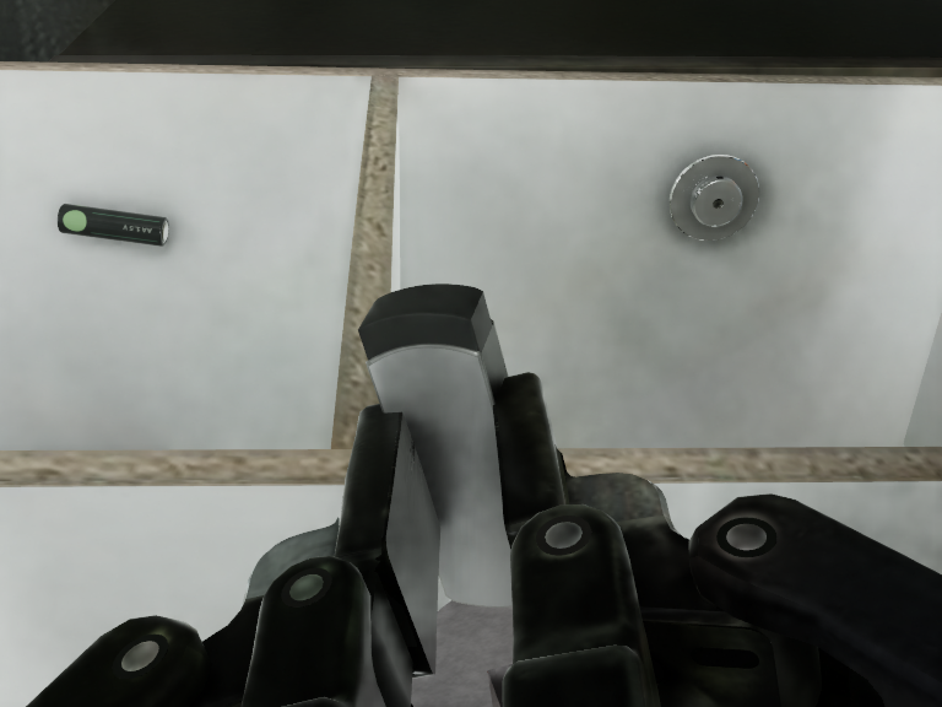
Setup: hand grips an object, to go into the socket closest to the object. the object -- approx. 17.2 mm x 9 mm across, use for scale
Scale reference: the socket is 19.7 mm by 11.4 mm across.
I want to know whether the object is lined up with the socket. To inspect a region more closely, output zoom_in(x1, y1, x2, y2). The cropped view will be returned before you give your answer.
zoom_in(350, 187, 870, 707)
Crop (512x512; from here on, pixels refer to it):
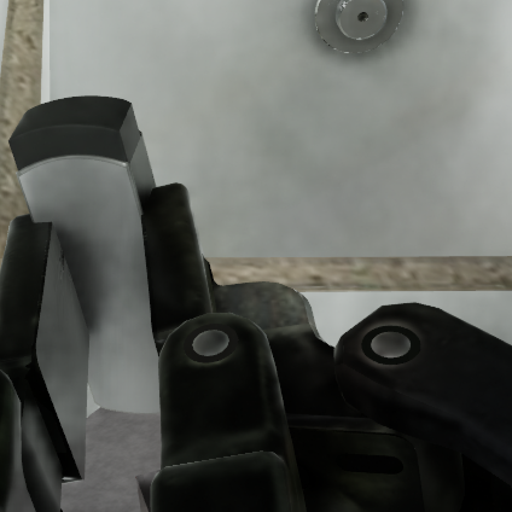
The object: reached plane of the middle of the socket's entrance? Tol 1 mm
no
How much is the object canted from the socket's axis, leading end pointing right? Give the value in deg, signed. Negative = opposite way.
-1
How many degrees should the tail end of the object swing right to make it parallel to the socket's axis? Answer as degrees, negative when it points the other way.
-1
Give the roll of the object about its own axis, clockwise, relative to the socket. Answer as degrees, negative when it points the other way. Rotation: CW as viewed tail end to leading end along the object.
19
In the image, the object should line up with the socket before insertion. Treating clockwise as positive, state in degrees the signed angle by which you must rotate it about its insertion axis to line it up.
-19°
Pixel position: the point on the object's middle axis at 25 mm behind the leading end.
(117, 278)
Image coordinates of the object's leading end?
(152, 395)
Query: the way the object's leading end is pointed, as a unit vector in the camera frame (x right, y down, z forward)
[0.24, 0.84, 0.50]
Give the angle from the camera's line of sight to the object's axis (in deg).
48°
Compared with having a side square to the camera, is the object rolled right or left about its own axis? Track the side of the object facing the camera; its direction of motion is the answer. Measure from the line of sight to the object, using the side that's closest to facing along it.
left
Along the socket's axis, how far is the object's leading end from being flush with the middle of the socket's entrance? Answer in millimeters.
25.7 mm
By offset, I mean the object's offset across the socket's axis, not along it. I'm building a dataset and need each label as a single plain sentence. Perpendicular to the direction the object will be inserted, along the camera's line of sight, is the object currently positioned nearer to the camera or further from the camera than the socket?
It is positioned nearer to the camera.
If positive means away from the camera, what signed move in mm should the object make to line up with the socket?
+2.0 mm
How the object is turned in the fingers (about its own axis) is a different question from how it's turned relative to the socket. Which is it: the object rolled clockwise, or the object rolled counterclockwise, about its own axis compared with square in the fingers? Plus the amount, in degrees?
clockwise, 14°
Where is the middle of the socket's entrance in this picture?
(191, 486)
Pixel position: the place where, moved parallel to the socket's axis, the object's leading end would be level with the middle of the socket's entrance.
(185, 496)
